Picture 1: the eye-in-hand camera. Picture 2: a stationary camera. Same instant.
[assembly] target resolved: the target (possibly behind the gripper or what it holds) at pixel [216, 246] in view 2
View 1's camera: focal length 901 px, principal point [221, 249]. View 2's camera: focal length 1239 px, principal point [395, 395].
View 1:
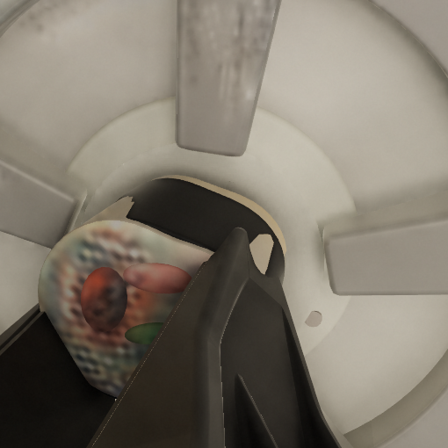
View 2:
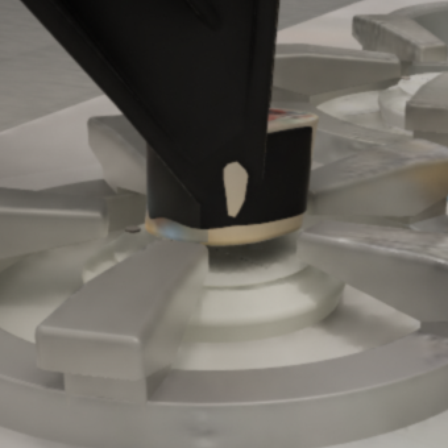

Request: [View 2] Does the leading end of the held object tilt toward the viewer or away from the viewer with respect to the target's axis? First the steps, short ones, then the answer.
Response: If it were straight, the held object would be seen about 70° from end-on
It's seen about 78° from end-on
Its rear end leans 78 - 70 = 8° away from the viewer, so its leading end points toward the viewer
=> toward
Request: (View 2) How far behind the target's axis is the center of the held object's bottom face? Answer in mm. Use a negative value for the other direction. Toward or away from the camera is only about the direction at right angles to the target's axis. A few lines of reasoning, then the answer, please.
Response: View 2: leading end at [224, 230], target at [216, 246]
View 1: leading end at [196, 260], target at [199, 261]
Let g be the gap along the axis, d the offset away from view 2's camera, and s the offset to the right in view 2
s ≈ 1.8 mm
In view 2 it looks 3.4 mm out along the axis: 0.94 g + 0.35 d = 3.4
In view 1 it looks -0.5 mm across the axis (right is positive): -0.72 d - 0.7 s = -0.5
Solving: g = 4.0 mm, d = -1.1 mm
=> -1.1
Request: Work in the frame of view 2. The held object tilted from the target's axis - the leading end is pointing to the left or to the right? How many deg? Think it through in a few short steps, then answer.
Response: Leading end at [224, 230]
10 mm back along its center line: [221, 182]
If it were straight, that would be at [224, 183]
The difference has a component of 2.5 px to the left
At about 4.9 px/mm, that's 2.5 / 4.9 = 0.5 mm
Its rear end leans asin(0.5 / 10) = 3° that way, so its leading end points to the right
=> right, 3 degrees
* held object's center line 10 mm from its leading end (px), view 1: [182, 292]
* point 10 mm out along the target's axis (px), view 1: [190, 287]
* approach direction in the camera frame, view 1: [0.11, -0.40, 0.91]
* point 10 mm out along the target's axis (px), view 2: [215, 200]
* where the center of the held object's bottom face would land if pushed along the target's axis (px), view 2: [225, 248]
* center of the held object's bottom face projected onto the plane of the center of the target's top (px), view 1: [199, 250]
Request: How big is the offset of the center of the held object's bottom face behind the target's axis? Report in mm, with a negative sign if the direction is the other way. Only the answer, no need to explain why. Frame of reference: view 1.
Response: -2.0
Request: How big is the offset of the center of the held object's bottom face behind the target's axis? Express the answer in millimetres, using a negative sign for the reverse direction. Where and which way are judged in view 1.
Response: -2.0
